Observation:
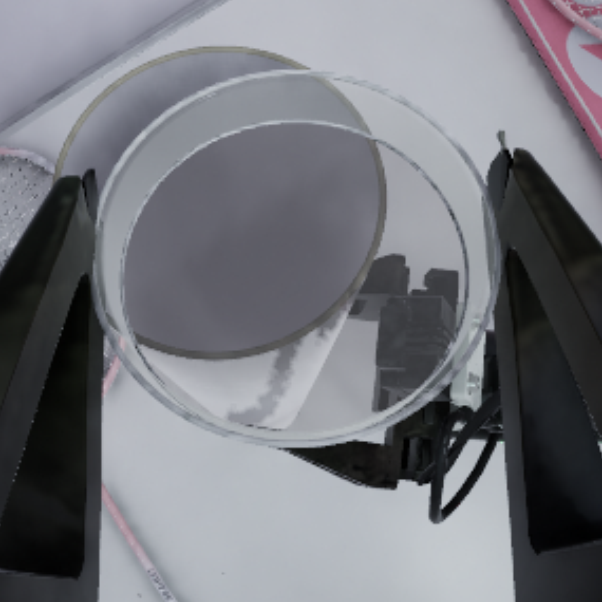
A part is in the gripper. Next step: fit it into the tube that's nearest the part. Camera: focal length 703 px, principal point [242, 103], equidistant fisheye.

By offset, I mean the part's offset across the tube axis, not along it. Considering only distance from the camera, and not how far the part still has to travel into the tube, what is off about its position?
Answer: It is too close to the camera
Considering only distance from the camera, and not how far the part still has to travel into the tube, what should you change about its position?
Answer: Move it farther from the camera
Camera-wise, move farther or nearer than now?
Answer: Farther
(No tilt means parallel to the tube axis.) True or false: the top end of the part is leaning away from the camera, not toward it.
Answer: True
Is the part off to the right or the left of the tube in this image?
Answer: The right
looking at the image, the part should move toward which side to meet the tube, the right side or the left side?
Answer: the left side
